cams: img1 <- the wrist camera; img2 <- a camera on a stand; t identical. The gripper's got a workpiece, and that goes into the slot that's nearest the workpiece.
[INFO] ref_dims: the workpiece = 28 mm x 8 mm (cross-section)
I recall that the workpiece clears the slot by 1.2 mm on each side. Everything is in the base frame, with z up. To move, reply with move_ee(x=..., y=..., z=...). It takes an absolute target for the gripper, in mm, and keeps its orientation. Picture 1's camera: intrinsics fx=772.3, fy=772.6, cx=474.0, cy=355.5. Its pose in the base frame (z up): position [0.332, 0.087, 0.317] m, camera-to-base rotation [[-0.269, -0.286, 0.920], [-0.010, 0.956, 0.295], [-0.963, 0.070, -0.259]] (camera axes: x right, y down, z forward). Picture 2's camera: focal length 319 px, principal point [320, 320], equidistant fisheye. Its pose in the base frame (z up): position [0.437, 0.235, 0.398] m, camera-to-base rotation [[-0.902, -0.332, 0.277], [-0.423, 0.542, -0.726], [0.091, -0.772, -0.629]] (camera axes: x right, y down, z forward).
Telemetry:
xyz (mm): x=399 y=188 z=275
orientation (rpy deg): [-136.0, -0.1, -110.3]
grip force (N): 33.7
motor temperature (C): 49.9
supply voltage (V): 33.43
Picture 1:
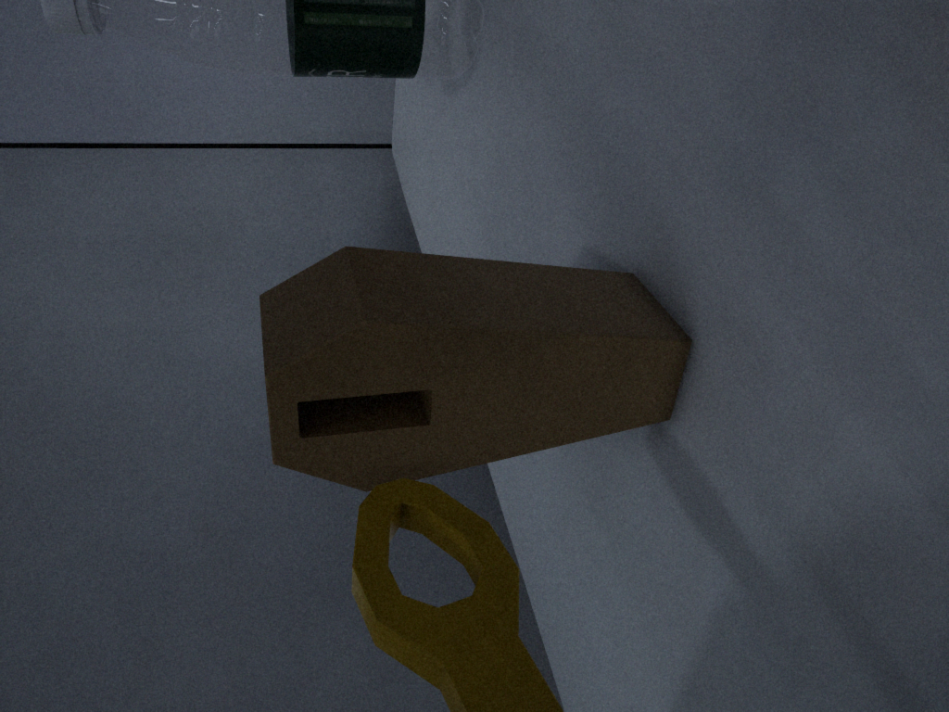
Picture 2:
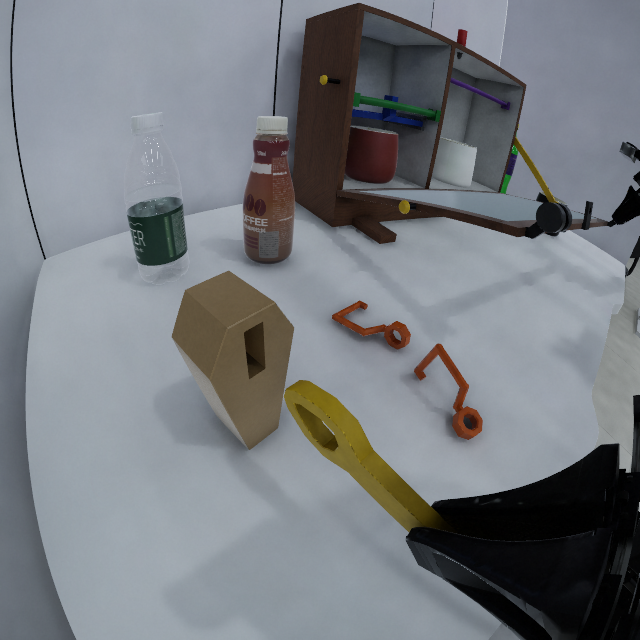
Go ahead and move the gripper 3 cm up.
move_ee(x=399, y=188, z=305)
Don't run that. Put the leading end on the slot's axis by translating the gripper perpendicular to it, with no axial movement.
move_ee(x=399, y=187, z=276)
